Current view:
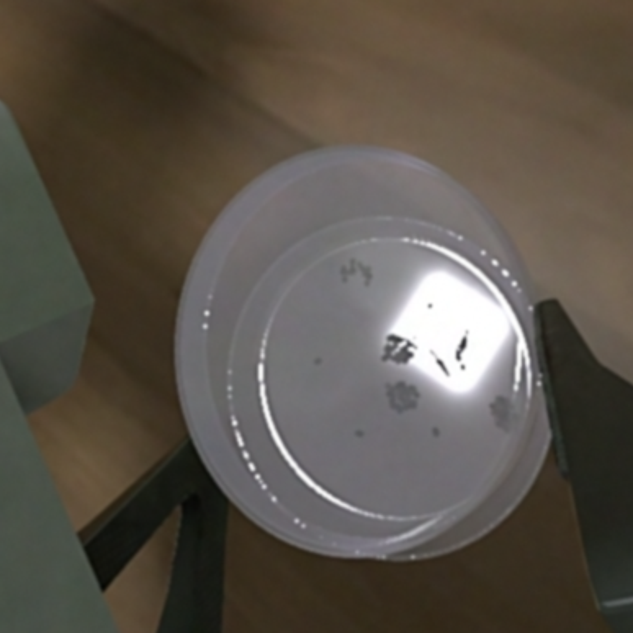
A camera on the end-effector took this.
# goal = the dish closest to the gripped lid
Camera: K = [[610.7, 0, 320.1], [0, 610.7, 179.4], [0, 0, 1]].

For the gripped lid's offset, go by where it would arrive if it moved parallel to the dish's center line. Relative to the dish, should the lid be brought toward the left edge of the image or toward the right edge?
It should be brought toward the right edge.
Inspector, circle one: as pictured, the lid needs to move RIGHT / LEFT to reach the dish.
Right
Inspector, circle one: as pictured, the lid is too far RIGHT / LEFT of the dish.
Left
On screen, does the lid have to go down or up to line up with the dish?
Down
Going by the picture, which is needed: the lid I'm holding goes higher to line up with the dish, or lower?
lower
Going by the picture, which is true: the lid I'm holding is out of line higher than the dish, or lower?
higher
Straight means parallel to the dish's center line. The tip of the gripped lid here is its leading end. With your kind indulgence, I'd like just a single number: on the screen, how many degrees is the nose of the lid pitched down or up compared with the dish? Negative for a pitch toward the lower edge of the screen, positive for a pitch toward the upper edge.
-3°
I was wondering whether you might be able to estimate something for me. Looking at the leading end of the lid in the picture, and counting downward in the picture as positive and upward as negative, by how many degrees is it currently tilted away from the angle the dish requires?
+3°
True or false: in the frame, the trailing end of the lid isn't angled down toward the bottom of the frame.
True
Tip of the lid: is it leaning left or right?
Right.
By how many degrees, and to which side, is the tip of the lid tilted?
16° to the right
